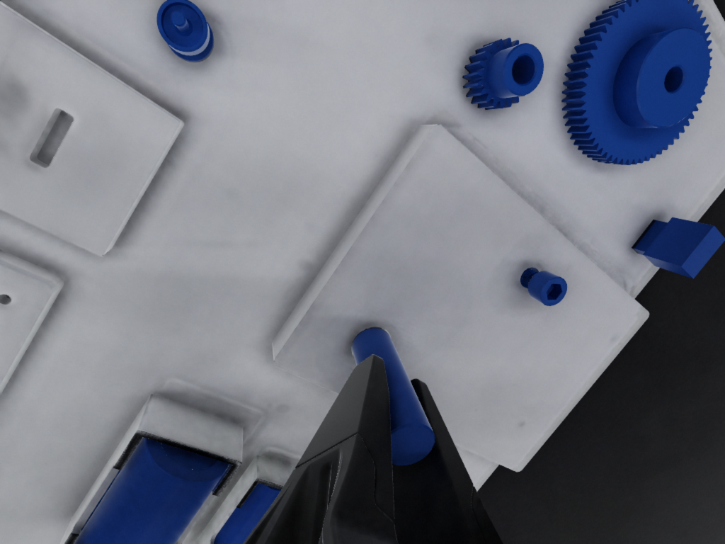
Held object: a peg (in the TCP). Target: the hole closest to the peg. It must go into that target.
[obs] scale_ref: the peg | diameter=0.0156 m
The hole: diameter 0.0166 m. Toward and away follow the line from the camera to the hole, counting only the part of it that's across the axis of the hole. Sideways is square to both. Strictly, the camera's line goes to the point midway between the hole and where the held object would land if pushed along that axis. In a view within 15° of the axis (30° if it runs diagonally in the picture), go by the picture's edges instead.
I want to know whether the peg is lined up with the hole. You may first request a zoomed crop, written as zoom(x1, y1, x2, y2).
zoom(280, 250, 470, 440)
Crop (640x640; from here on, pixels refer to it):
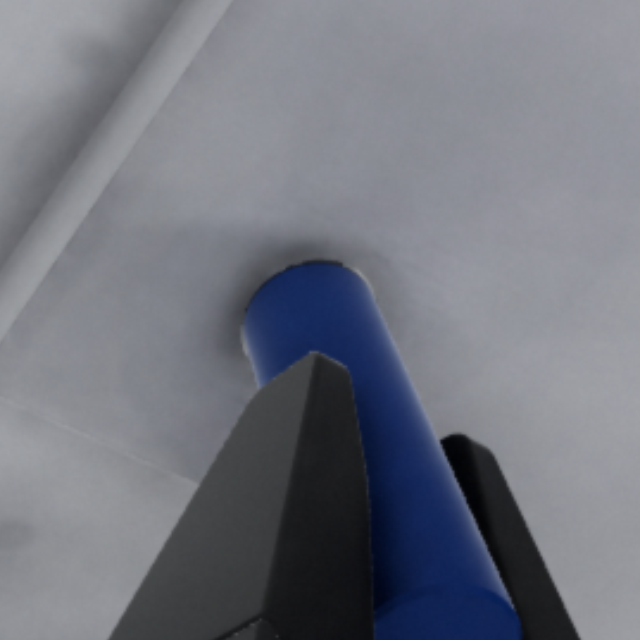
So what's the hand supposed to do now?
Tilt the peg's back end 6 deg to the right, pivoting on its leading end. Shift the peg 3 mm further from the camera. Then push it straight in.
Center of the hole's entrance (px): [311, 324]
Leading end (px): [309, 317]
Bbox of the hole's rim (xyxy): [243, 260, 377, 385]
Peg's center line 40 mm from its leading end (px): [403, 578]
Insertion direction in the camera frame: [-0.26, -0.33, 0.91]
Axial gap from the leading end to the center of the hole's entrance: 3 mm
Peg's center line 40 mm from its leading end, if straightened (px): [438, 545]
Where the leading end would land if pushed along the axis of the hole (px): [301, 303]
